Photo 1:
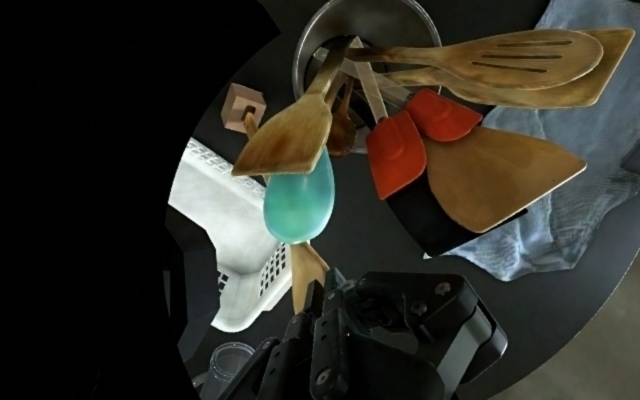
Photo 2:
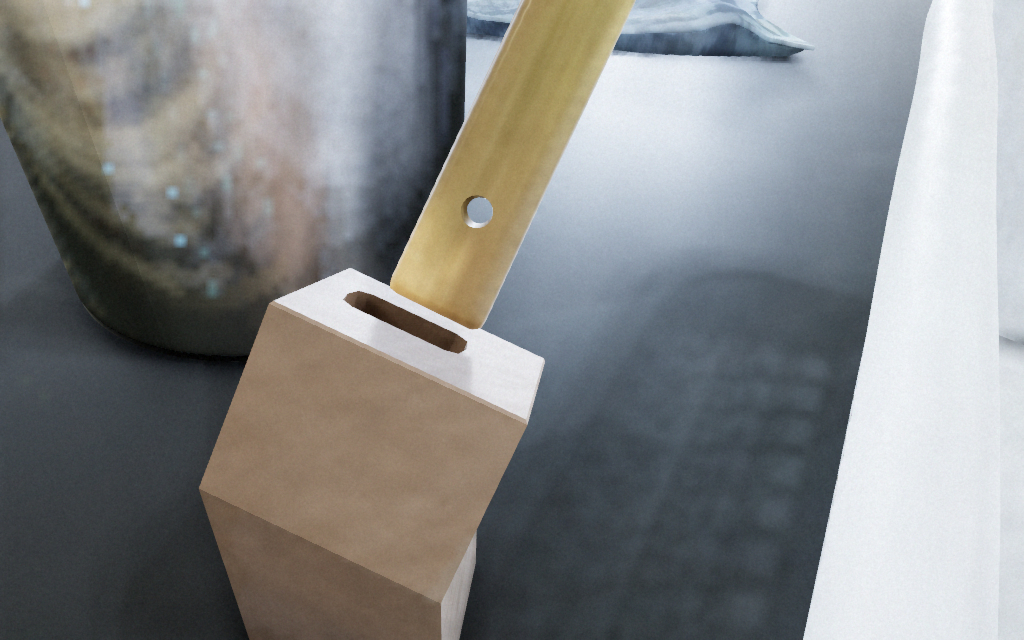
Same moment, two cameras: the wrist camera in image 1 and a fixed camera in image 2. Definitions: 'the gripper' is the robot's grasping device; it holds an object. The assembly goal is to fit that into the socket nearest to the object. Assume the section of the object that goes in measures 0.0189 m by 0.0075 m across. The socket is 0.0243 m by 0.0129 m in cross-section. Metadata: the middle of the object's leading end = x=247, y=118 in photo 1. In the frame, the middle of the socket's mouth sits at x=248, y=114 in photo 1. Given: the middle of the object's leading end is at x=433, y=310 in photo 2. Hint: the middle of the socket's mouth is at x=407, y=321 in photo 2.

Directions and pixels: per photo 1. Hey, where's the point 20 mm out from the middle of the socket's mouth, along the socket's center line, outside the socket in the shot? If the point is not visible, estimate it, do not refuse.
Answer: x=251, y=122
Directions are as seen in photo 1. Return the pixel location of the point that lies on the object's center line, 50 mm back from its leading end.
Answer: x=256, y=141
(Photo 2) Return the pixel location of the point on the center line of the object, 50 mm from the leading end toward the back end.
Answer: x=554, y=49
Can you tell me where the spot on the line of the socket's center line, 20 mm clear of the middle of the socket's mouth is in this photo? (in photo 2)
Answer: x=449, y=222
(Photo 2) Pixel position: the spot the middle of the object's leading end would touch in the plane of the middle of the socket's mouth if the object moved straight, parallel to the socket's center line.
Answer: x=424, y=330
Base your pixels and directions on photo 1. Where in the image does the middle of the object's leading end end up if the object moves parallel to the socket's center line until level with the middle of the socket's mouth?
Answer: x=246, y=116
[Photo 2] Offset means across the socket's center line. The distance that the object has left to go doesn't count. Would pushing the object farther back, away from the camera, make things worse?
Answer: No
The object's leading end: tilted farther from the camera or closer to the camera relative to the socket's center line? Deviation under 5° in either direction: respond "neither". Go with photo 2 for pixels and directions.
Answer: neither
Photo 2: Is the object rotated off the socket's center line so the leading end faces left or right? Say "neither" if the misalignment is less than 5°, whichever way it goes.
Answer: neither
